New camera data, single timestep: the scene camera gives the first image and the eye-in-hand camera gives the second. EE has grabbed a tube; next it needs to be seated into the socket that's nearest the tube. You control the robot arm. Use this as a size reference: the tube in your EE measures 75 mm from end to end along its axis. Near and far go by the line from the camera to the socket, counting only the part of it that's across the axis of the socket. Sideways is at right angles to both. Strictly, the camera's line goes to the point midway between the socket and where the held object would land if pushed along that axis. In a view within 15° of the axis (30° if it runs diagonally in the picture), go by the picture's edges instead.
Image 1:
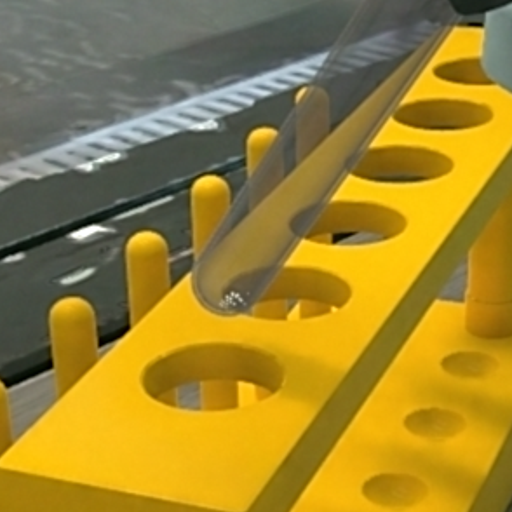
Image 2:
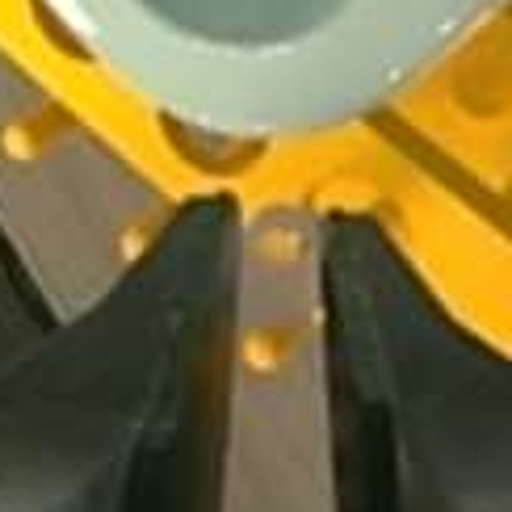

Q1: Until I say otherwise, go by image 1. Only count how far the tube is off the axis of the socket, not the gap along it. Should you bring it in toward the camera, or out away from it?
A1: In toward the camera
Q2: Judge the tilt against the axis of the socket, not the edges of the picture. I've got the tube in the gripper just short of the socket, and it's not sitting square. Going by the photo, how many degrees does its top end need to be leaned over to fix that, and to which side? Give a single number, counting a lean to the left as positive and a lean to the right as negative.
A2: 28°
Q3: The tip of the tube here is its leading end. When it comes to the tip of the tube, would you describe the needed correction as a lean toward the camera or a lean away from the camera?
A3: Toward
